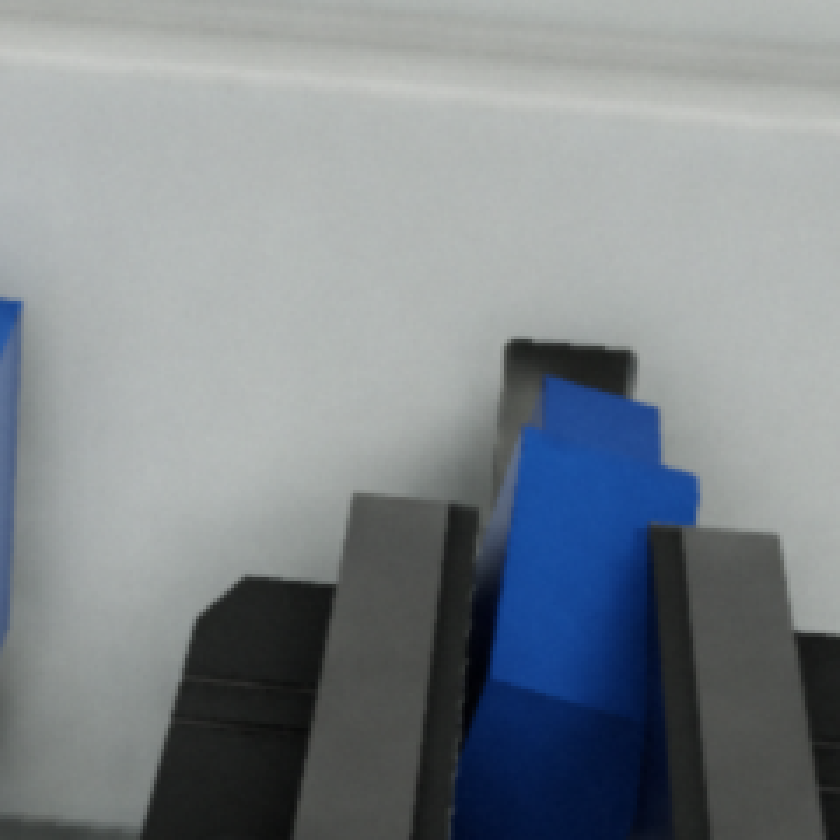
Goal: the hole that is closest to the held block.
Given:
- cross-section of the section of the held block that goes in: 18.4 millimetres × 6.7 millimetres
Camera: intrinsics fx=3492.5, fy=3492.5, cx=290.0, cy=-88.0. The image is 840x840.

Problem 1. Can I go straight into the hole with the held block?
No. Turn the held block 14° counterclockwise, as seen from its tail end. Then guide it straight in.
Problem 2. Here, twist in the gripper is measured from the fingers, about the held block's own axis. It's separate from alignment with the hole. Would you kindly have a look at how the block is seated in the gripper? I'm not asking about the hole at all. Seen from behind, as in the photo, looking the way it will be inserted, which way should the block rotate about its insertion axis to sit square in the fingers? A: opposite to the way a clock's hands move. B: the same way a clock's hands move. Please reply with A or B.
A
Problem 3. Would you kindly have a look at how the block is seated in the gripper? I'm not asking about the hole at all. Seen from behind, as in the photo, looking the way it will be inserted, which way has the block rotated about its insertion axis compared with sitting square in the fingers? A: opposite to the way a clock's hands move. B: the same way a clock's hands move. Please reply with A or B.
B
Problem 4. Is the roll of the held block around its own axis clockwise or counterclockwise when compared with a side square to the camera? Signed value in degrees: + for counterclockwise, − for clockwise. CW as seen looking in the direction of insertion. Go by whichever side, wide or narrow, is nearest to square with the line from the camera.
-16
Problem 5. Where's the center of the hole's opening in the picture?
(559, 500)
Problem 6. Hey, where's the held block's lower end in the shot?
(554, 531)
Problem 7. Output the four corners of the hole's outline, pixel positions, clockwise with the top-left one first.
(503, 343), (635, 352), (613, 653), (485, 644)
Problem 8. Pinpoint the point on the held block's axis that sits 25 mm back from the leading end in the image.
(548, 776)
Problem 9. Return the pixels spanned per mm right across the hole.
17.4
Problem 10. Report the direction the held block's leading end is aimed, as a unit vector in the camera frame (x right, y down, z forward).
[0.08, -0.32, 0.94]
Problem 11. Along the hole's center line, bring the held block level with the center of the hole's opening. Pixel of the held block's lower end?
(555, 501)
